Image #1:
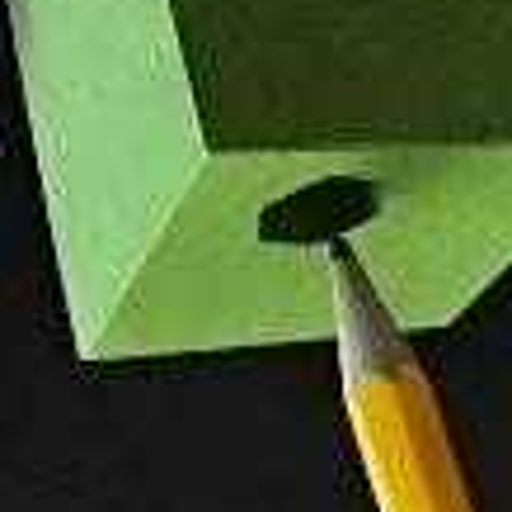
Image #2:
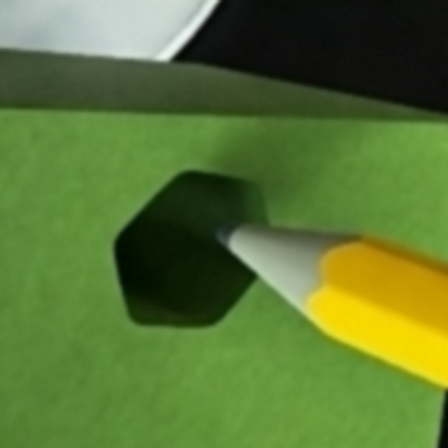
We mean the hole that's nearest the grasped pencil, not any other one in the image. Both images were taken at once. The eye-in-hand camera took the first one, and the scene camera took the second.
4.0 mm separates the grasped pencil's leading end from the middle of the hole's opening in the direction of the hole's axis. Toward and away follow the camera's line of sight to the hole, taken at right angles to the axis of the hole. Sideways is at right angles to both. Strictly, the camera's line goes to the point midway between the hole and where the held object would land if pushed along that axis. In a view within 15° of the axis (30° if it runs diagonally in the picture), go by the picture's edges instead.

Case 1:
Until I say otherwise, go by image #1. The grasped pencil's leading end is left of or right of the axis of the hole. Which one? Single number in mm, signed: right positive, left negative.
0.5

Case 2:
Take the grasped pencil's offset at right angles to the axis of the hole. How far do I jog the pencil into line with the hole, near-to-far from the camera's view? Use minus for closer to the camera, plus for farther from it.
+2.6 mm

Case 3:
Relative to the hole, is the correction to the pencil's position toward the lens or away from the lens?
Away from the lens

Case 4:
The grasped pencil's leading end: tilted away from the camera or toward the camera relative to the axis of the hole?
toward

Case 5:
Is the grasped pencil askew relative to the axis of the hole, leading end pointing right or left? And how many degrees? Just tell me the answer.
left, 1°
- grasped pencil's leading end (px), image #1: [336, 237]
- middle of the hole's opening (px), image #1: [322, 212]
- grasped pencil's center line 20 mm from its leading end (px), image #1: [403, 442]
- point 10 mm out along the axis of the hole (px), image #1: [351, 306]
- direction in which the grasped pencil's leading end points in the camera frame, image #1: [-0.32, -0.89, 0.34]
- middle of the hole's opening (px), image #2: [198, 250]
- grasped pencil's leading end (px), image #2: [223, 230]
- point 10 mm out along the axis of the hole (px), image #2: [277, 277]
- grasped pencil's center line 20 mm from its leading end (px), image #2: [410, 307]
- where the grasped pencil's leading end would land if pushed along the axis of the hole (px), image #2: [192, 220]
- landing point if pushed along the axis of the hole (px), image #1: [324, 199]
